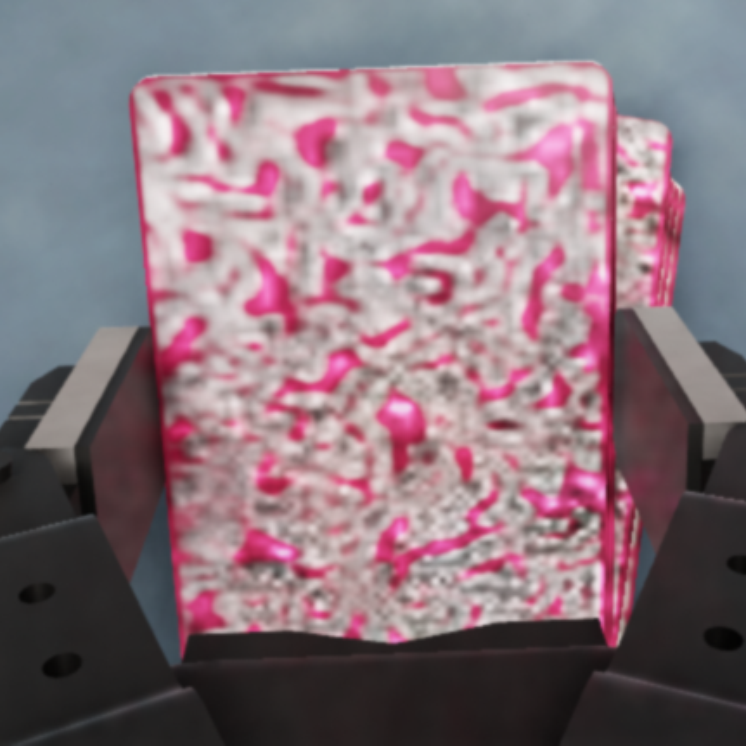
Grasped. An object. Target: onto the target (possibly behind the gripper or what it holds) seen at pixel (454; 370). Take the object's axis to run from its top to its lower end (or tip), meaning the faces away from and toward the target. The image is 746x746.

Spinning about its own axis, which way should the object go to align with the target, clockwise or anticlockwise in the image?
It should go clockwise.
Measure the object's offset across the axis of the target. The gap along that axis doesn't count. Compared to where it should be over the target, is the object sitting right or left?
left
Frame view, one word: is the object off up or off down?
down
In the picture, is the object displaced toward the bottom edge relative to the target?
Yes
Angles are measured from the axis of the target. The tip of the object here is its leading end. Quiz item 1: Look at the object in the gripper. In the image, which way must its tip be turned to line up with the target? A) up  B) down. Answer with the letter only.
B
